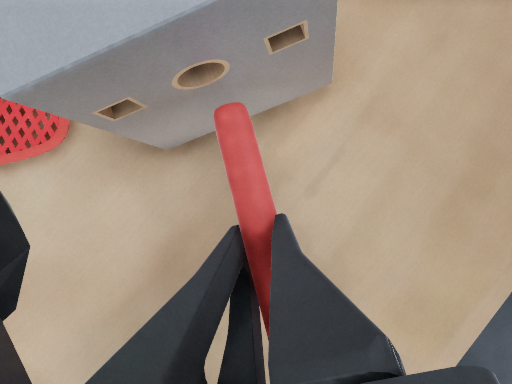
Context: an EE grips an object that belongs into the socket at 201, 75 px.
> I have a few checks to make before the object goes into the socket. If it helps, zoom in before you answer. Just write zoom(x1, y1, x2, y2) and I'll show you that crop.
zoom(100, 20, 320, 240)
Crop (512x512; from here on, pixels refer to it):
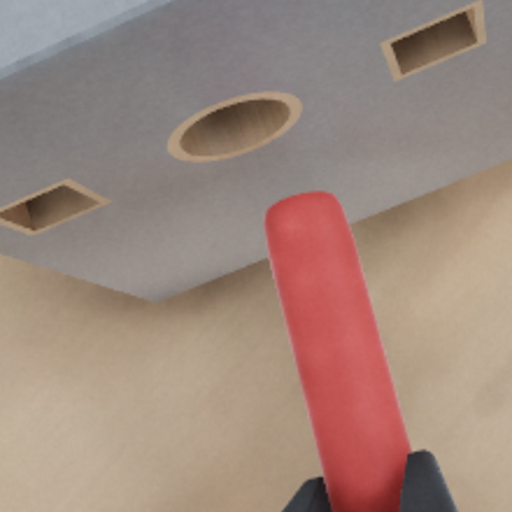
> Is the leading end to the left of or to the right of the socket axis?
Right
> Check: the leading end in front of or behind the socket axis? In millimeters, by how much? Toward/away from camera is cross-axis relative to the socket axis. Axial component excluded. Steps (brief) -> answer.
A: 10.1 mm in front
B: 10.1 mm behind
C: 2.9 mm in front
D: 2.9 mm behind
Leading end at [299, 204], socket at [235, 128]
Gap along the axis ≈ 10.4 mm
Pushed straight in, it lands at [277, 141]
Its miss has a component of 26.1 px away from the viewer
Scale that way ≈ 2.59 px/mm
Offset = 26.1 / 2.59 = 10.1 mm
Answer: B
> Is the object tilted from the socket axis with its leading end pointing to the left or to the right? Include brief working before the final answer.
Leading end at [299, 204]
30 mm back along its center line: [349, 395]
If it were straight, that would be at [366, 390]
The difference has a component of 17.4 px to the left
At about 6.72 px/mm, that's 17.4 / 6.72 = 2.6 mm
Its back end leans asin(2.6 / 30) = 5° that way, so its leading end points to the right
Answer: Right
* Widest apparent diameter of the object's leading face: 79 px
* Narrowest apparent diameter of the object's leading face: 24 px
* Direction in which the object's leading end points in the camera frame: [-0.25, -0.96, 0.09]
